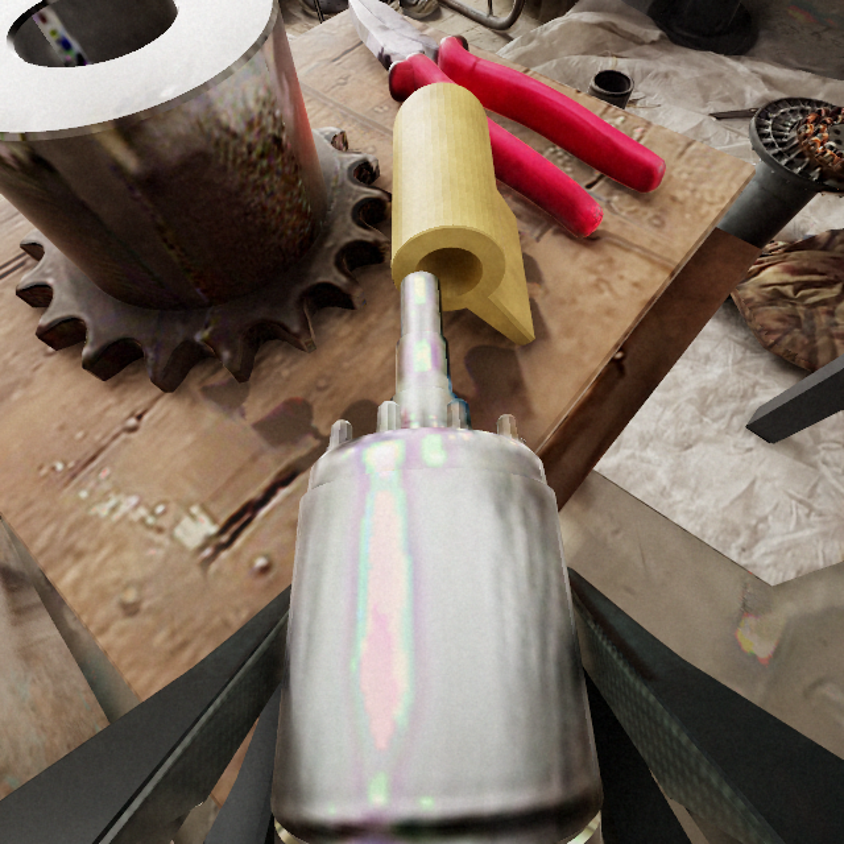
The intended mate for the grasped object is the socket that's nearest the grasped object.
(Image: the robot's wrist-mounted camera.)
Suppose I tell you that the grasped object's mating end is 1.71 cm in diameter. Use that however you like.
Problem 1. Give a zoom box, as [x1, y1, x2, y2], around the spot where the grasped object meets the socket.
[250, 200, 550, 500]
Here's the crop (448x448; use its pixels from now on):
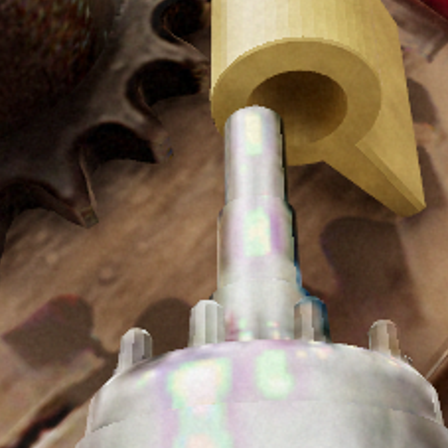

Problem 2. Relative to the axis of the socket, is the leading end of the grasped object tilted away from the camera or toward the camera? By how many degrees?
0°

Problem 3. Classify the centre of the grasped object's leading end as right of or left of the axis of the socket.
Left

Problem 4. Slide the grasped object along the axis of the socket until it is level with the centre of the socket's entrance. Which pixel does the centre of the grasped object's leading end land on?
[254, 111]

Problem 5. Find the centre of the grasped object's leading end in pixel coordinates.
[254, 125]

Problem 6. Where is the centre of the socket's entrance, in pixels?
[296, 110]

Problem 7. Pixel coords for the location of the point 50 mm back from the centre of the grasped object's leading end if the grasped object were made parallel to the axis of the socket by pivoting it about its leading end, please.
[260, 375]

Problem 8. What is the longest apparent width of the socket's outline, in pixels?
103 px

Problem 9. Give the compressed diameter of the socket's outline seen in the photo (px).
74 px
